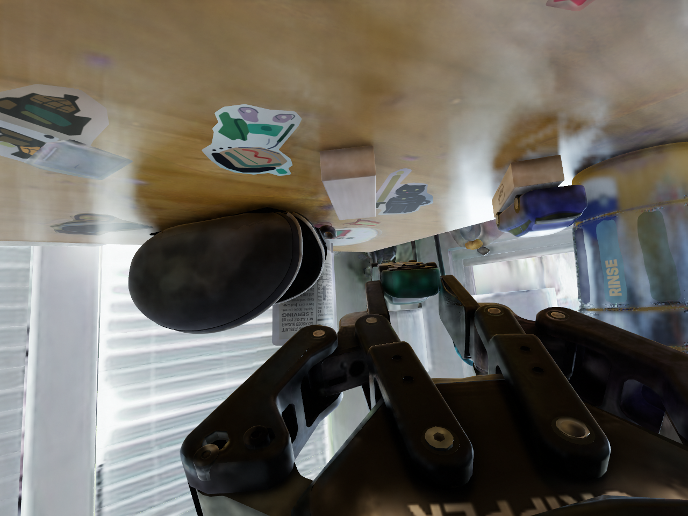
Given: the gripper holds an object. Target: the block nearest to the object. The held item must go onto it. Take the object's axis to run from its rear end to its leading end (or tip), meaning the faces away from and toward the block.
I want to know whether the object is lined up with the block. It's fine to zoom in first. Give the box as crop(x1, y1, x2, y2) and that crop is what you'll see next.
crop(260, 50, 550, 340)
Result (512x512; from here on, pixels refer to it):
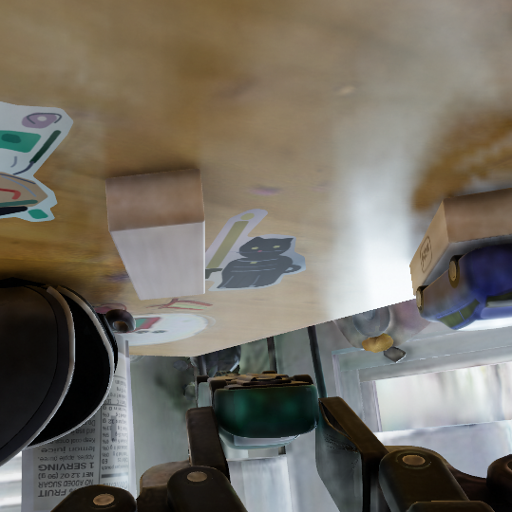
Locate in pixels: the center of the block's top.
x=165, y=268
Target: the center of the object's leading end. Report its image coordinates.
x=246, y=374
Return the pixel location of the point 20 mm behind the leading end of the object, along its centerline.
x=251, y=441
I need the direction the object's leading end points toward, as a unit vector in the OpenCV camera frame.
[-0.07, -1.00, -0.01]
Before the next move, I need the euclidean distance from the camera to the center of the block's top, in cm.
19.7 cm
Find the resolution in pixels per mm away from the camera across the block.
0.9
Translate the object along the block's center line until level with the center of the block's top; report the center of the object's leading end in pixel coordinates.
x=235, y=259
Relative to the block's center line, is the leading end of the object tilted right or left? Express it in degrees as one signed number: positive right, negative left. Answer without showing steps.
1
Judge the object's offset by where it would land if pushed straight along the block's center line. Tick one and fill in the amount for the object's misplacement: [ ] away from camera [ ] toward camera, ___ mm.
Toward camera, 1.7 mm
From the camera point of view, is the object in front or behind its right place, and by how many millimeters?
In front, 1.7 mm
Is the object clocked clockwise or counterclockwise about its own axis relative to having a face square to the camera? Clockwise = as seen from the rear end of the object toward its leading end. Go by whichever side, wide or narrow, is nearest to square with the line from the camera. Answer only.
clockwise
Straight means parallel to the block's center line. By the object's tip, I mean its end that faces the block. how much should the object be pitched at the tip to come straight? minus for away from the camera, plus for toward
-8°
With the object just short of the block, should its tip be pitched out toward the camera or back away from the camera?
Back away from the camera
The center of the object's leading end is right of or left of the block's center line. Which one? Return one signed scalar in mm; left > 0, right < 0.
-21.4
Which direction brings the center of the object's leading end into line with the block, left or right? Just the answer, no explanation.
left
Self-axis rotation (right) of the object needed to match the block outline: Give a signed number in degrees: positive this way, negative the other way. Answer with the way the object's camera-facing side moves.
-5
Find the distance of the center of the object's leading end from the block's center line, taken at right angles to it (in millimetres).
21.5 mm
